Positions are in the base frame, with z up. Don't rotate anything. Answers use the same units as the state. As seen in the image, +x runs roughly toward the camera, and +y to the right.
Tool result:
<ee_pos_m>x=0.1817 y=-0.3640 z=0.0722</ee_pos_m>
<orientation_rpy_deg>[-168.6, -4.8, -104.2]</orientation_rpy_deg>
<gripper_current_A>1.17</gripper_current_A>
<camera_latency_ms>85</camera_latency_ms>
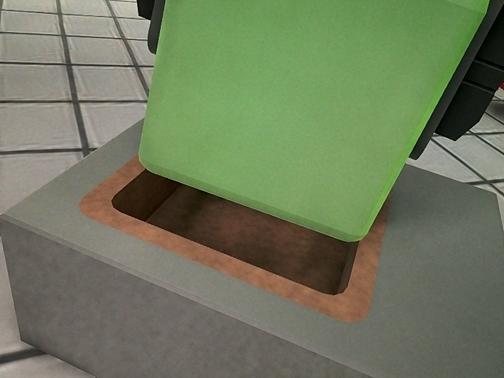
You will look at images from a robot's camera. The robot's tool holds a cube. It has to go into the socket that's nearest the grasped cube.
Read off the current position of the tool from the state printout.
x=0.1817 y=-0.3640 z=0.0722
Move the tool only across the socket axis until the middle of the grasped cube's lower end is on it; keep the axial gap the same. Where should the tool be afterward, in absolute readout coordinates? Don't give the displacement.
x=0.1818 y=-0.3638 z=0.0722
